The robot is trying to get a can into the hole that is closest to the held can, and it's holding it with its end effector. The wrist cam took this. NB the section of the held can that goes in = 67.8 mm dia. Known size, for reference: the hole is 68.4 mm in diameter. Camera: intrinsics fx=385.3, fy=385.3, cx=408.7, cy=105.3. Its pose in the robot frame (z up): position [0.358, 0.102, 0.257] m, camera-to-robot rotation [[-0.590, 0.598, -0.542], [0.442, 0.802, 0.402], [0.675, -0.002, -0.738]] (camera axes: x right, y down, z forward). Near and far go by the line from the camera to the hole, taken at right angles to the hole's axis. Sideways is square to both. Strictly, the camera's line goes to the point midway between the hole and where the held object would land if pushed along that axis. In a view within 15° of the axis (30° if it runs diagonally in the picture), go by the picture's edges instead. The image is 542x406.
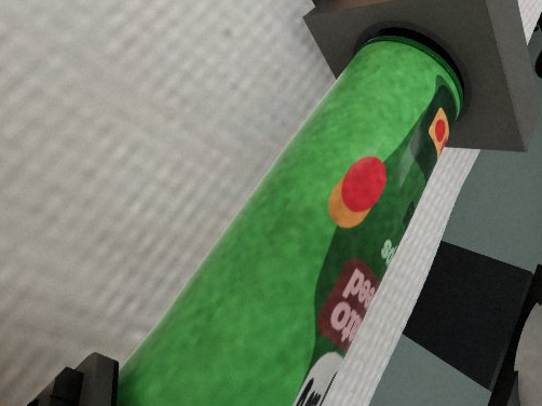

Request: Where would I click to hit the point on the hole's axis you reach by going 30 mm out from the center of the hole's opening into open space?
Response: [385, 112]
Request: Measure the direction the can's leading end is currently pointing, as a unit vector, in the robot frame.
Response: [-0.98, -0.14, -0.17]
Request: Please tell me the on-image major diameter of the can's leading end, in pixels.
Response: 117 px
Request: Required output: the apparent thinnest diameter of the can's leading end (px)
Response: 75 px
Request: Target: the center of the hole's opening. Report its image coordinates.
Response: [409, 79]
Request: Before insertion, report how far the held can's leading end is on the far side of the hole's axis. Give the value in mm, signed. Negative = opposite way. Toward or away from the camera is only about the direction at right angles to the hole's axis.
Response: -1.4
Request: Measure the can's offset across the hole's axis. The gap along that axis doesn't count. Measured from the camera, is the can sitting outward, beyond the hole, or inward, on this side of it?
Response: Inward
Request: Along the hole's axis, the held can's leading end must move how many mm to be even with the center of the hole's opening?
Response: 4.3 mm
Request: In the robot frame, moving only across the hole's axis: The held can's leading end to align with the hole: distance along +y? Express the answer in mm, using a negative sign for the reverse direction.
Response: +0.1
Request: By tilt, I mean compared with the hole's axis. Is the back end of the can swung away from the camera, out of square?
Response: Yes
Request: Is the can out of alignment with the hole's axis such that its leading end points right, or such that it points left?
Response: left
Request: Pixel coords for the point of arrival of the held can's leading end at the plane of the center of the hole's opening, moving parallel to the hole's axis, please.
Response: [411, 79]
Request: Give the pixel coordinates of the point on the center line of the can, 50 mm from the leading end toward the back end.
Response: [367, 150]
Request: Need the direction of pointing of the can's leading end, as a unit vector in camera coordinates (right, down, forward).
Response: [0.40, -0.70, 0.60]
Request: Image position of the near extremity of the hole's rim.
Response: [436, 42]
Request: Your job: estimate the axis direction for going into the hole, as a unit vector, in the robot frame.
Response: [-0.98, -0.05, -0.20]
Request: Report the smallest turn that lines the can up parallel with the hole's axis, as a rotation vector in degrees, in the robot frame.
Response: [1, -2, -5]
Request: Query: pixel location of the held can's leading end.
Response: [408, 83]
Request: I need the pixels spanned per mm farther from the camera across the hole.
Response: 1.2
